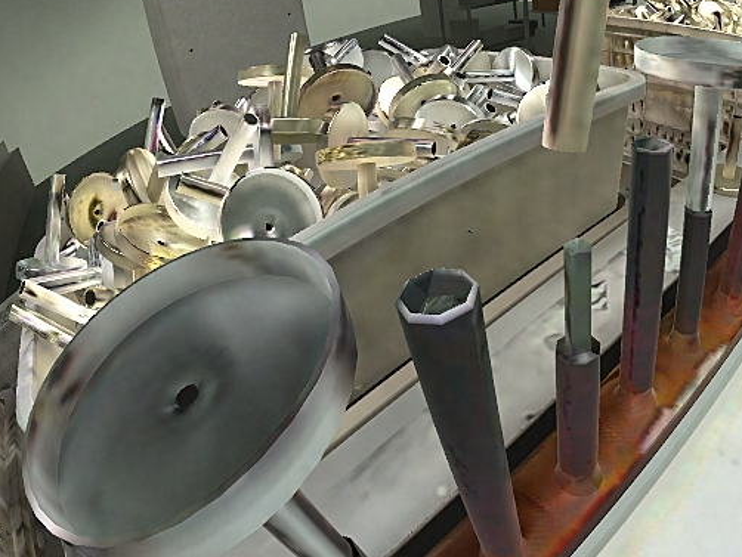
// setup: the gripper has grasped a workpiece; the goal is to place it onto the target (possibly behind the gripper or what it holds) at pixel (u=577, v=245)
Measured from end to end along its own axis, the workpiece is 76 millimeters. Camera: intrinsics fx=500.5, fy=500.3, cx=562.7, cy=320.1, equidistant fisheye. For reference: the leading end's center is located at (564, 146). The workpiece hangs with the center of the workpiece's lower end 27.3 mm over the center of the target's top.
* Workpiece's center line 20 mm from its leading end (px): (574, 75)
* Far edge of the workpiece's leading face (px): (563, 141)
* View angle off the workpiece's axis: 77 deg
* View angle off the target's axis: 56 deg
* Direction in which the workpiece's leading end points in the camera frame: [-0.13, 0.83, 0.54]
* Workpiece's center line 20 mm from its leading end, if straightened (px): (562, 76)
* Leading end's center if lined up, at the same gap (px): (576, 158)
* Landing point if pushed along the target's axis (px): (566, 230)
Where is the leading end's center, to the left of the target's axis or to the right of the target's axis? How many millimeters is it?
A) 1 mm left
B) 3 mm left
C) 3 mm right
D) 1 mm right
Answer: B
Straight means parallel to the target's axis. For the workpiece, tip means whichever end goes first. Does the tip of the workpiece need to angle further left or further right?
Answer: Further right
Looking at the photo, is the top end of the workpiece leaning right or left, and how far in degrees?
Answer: Right, 9°
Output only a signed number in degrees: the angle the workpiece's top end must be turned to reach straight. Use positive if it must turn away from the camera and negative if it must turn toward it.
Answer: -10
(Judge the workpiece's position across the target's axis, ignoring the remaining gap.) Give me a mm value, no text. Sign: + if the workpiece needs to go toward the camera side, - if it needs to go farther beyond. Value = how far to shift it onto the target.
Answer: 8
